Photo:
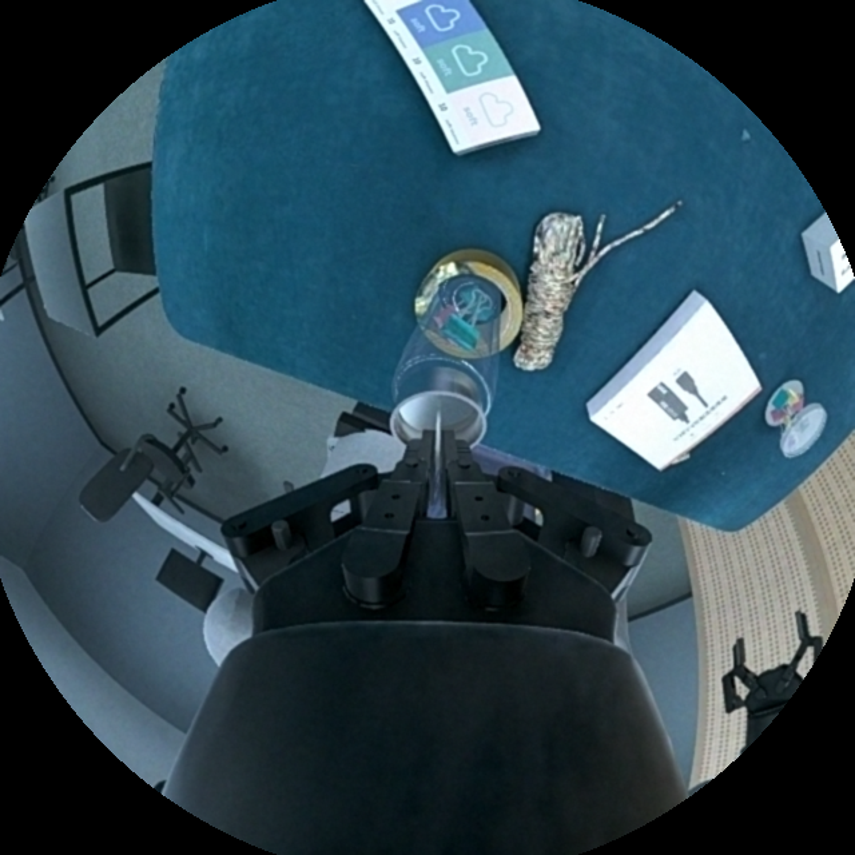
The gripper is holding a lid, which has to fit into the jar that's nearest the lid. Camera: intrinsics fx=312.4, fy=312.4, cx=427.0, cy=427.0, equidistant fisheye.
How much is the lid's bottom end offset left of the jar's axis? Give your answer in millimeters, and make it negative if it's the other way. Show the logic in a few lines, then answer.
Leading end at (438, 399), jar at (440, 398)
Gap along the axis ≈ 6.3 mm
Pushed straight in, it lands at (440, 393)
Its miss has a component of 1.8 px left
Scale that way ≈ 1.69 px/mm
Offset = 1.8 / 1.69 = 1.1 mm
Answer: 1.1
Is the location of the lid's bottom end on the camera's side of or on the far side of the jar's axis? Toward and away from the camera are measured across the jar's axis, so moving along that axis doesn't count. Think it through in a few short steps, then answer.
Leading end at (438, 399), jar at (440, 398)
Gap along the axis ≈ 6.3 mm
Pushed straight in, it lands at (440, 393)
Its miss has a component of 5.4 px towards the camera
Scale that way ≈ 1.31 px/mm
Offset = 5.4 / 1.31 = 4.1 mm
Answer: Camera's side
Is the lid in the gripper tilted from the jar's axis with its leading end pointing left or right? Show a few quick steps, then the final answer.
Leading end at (438, 399)
30 mm back along its center line: (438, 440)
If it were straight, that would be at (427, 436)
The difference has a component of 10.7 px right
At about 1.99 px/mm, that's 10.7 / 1.99 = 5.4 mm
Its rear end leans asin(5.4 / 30) = 10° that way, so its leading end points left
Answer: Left
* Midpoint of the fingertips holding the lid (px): (438, 453)
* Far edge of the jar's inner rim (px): (431, 429)
